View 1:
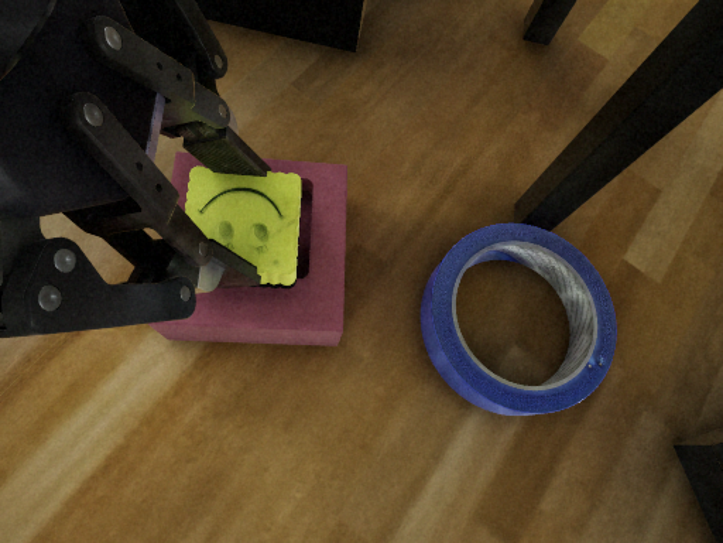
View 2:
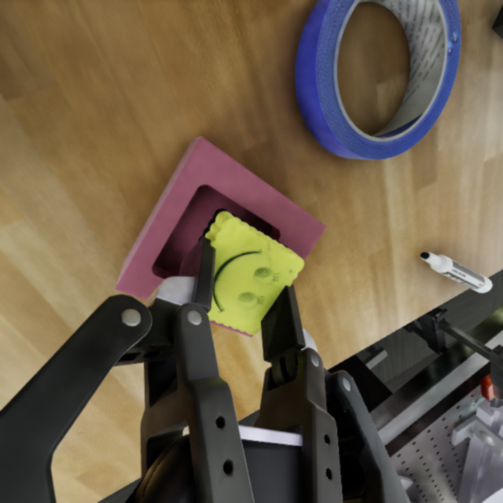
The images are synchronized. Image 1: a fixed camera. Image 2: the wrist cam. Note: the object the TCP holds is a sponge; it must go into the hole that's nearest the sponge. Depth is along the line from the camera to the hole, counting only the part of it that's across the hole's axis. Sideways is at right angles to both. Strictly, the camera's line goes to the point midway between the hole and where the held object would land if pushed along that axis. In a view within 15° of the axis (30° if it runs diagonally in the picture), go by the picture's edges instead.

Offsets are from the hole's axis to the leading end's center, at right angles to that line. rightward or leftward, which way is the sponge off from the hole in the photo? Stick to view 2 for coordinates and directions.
rightward
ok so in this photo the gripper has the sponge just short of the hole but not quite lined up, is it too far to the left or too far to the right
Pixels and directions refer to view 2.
too far to the right
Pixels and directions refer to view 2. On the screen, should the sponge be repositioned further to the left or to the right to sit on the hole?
It should be repositioned further to the left.
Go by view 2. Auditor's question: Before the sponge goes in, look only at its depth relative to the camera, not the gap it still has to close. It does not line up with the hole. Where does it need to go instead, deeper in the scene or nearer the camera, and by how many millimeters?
Nearer the camera, 10 mm
